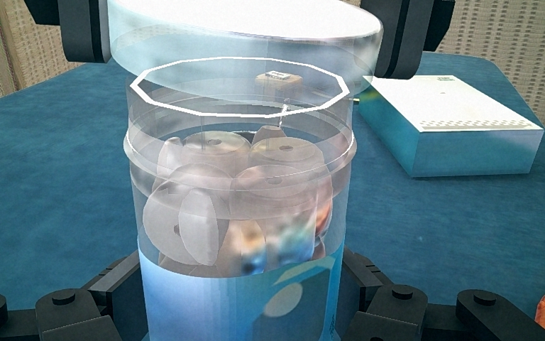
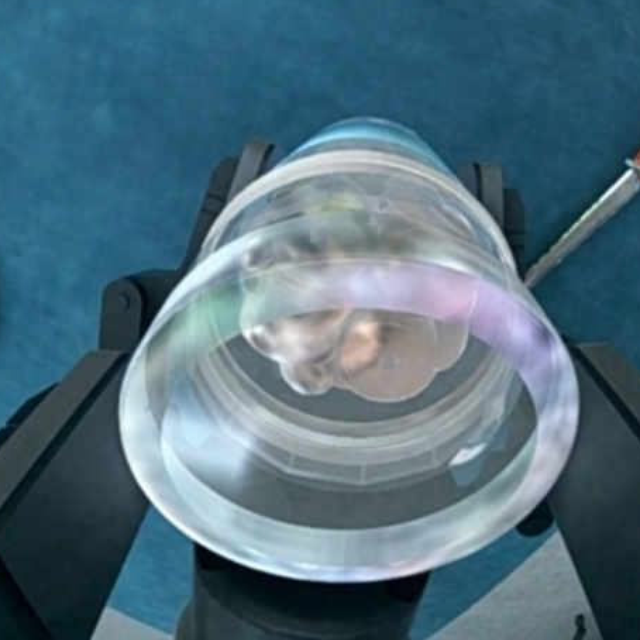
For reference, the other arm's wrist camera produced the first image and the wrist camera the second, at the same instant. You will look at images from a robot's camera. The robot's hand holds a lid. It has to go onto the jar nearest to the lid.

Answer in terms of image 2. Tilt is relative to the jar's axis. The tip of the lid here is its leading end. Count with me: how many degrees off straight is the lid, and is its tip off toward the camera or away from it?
4 degrees, toward the camera.

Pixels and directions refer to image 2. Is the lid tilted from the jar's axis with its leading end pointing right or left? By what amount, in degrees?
left, 6 deg

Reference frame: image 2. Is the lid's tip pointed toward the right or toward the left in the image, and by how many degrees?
Toward the left, 6°

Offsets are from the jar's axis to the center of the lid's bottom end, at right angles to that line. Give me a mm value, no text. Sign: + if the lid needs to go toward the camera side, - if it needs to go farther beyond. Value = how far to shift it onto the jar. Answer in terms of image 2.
3
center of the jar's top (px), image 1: (244, 79)
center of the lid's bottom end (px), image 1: (245, 54)
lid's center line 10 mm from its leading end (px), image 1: (250, 6)
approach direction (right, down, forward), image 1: [-0.02, 0.89, 0.45]
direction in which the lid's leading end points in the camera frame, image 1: [-0.12, 0.86, 0.50]
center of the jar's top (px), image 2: (354, 363)
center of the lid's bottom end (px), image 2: (349, 411)
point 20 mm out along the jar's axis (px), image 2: (342, 461)
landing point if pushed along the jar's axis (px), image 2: (353, 383)
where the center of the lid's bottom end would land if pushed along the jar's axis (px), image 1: (245, 83)
